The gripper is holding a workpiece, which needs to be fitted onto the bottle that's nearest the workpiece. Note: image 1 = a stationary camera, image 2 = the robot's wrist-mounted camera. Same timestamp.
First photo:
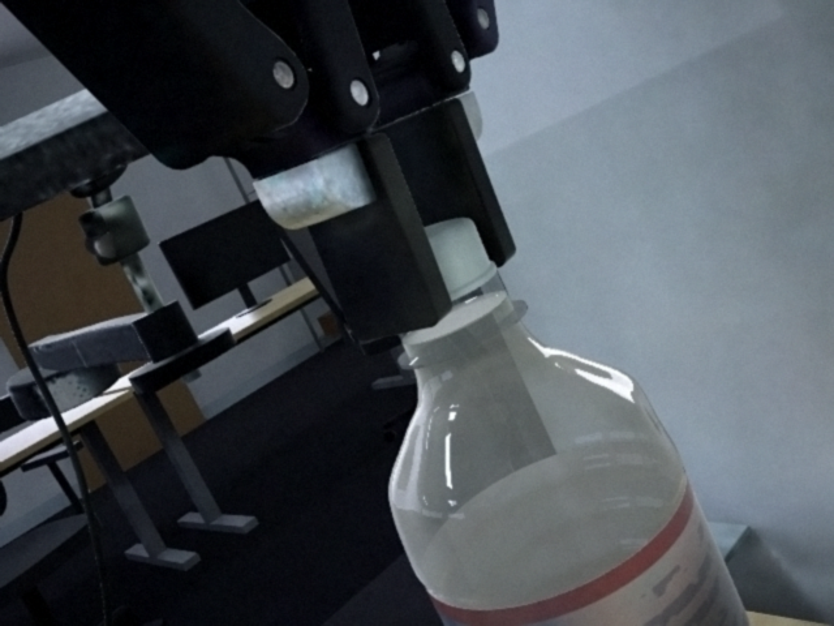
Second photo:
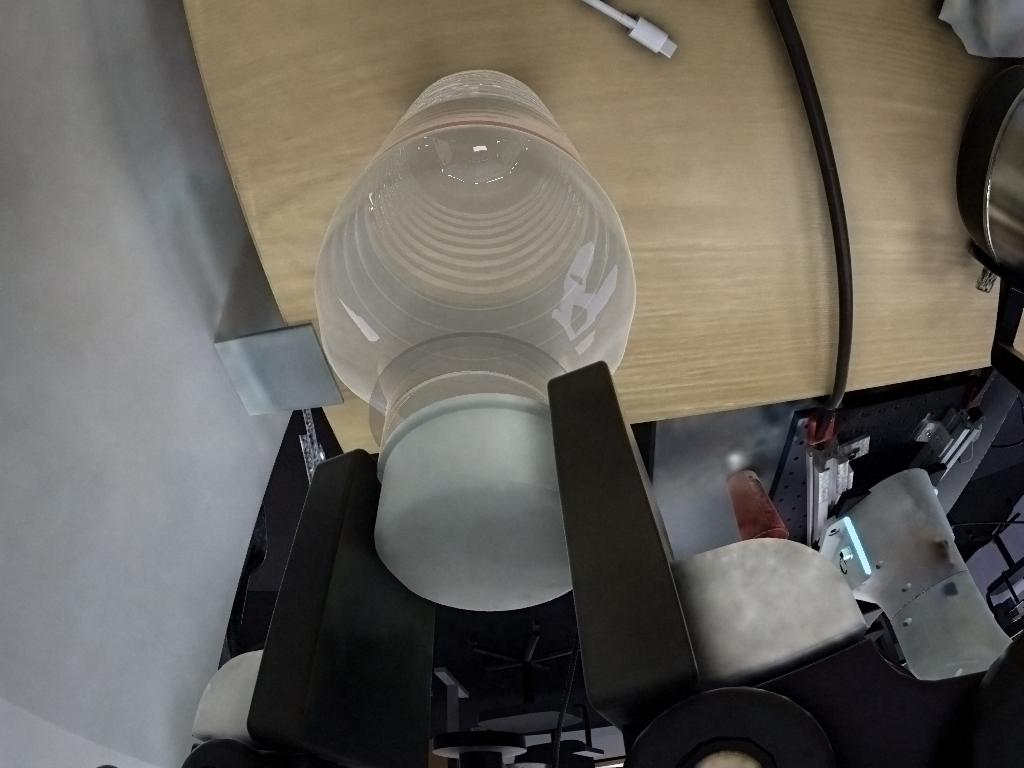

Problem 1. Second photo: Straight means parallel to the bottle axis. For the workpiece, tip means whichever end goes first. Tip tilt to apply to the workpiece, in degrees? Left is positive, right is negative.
+2°

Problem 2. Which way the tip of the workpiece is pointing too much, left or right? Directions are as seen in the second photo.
It points too much to the right.

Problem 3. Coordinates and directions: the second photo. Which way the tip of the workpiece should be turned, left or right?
It should be turned to the left.

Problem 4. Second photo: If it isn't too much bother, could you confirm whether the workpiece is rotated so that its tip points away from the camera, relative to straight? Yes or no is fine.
Yes

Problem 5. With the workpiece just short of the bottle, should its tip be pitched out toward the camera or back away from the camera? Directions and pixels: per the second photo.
Out toward the camera

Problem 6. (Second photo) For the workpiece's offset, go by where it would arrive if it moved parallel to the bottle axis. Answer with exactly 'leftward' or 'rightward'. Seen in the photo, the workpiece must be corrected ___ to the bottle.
leftward

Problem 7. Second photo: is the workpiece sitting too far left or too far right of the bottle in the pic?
too far right
